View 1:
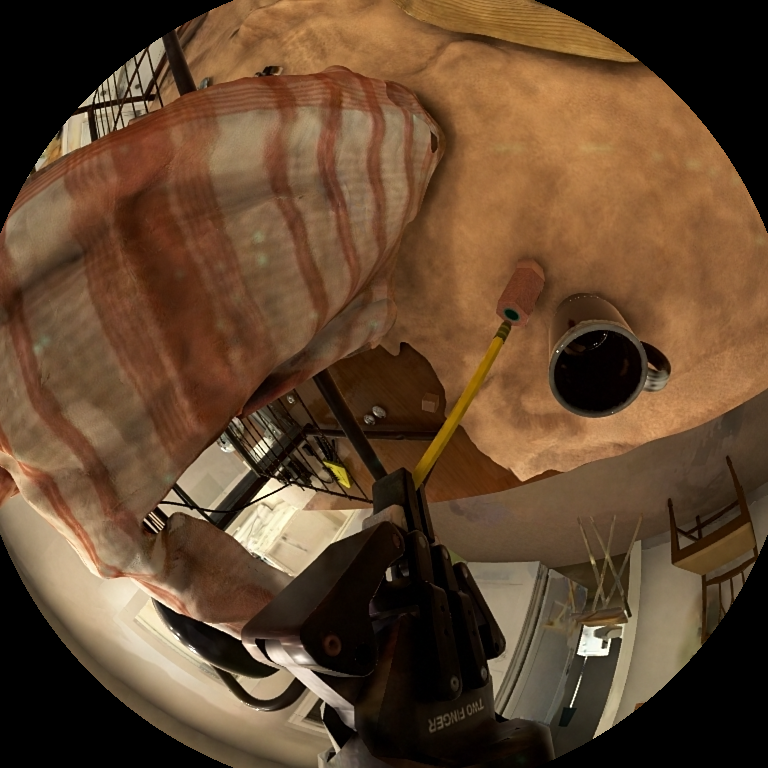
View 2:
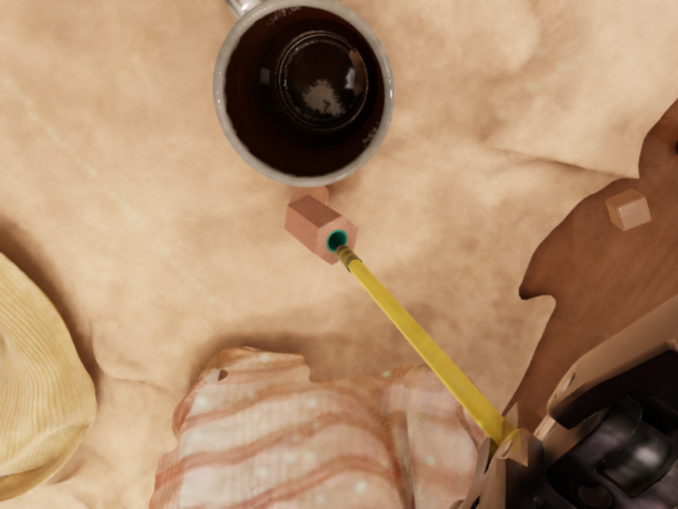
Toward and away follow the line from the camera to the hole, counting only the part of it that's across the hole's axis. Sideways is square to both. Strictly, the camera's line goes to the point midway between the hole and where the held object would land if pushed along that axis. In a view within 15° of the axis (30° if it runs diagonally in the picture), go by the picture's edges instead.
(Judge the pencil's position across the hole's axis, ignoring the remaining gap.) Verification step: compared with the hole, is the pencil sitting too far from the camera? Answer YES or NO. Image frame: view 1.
NO
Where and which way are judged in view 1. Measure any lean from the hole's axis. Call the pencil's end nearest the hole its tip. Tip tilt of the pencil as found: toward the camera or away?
As found, the tip is tilted 8.8° away from the camera.
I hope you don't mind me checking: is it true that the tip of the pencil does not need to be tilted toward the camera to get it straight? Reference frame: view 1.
No
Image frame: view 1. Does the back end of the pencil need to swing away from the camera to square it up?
Yes
